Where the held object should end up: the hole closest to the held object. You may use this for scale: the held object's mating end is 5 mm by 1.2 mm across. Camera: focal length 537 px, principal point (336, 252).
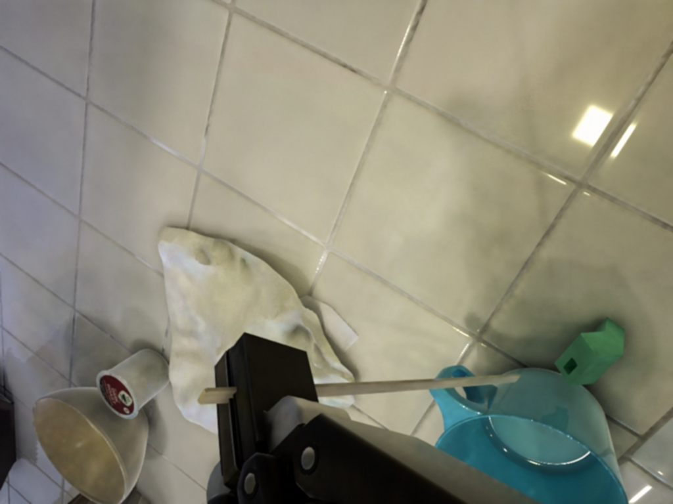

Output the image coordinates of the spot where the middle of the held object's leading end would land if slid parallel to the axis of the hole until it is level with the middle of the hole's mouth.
(571, 372)
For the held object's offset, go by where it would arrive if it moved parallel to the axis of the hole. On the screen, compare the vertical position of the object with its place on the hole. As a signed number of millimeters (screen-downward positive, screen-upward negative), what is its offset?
+2.9 mm
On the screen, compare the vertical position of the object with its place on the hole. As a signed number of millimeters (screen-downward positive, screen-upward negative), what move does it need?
-2.9 mm
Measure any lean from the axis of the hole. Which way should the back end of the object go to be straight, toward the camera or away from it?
Away from the camera, by 26°.
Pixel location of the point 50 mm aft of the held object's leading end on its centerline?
(465, 381)
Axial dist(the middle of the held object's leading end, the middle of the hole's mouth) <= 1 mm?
no
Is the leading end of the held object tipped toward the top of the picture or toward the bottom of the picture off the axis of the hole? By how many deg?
down, 1 deg
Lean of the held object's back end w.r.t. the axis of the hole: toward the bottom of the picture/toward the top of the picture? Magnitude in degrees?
up, 1 deg
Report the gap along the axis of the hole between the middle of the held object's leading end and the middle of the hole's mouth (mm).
34.5 mm
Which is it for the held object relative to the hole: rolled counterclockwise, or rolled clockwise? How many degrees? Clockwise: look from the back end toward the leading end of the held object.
Can't tell exactly from this view: somewhere between 10 deg clockwise and 22 deg counterclockwise. I'd look again from closer, or from another side.
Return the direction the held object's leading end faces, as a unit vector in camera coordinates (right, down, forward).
[0.67, 0.15, 0.73]
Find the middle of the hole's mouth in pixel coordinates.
(570, 366)
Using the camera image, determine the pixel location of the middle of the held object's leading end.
(517, 378)
